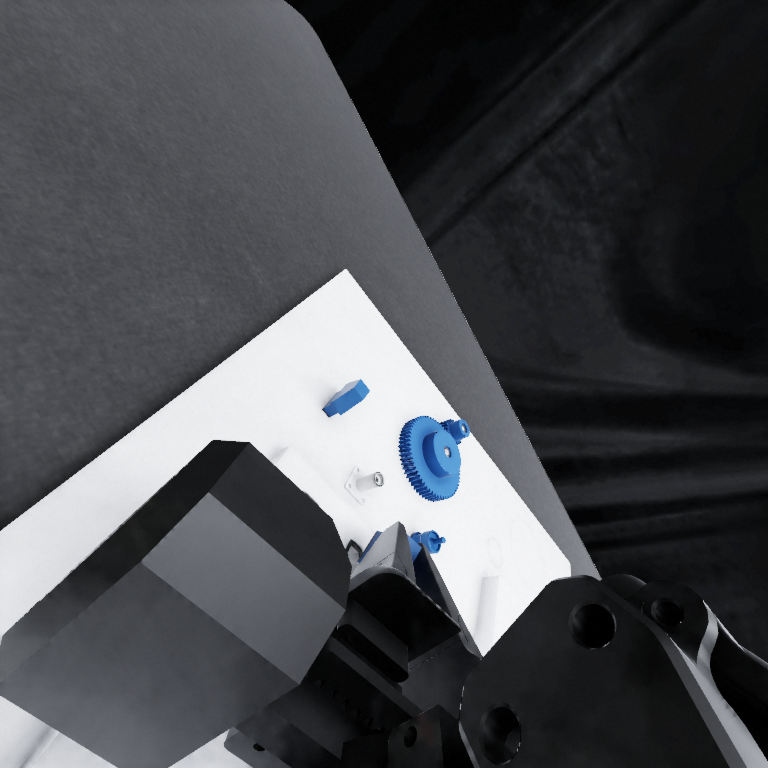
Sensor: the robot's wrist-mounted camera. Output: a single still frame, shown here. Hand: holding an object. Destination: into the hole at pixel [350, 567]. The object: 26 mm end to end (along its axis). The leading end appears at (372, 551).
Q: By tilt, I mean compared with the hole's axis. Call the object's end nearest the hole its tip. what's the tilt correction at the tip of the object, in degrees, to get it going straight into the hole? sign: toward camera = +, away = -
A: +18.2°

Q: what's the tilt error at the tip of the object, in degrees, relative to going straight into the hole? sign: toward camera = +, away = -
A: -18.2°

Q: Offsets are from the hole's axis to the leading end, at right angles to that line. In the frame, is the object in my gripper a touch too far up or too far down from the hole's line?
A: up

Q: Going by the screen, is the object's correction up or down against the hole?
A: The correction is down on the screen.

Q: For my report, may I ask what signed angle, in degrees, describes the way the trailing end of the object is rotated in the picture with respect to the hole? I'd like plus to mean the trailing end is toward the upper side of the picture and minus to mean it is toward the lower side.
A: -12.9°

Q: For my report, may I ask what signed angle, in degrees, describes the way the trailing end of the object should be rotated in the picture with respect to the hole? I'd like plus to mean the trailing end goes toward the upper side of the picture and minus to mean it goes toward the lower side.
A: +12.9°

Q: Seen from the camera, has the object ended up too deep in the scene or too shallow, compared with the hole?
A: Too deep

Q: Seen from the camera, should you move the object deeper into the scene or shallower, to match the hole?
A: Shallower

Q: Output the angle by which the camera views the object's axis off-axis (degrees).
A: 29.8

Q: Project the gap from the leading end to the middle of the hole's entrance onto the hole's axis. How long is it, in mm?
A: 8 mm

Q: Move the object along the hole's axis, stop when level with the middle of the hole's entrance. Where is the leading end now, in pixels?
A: (361, 552)
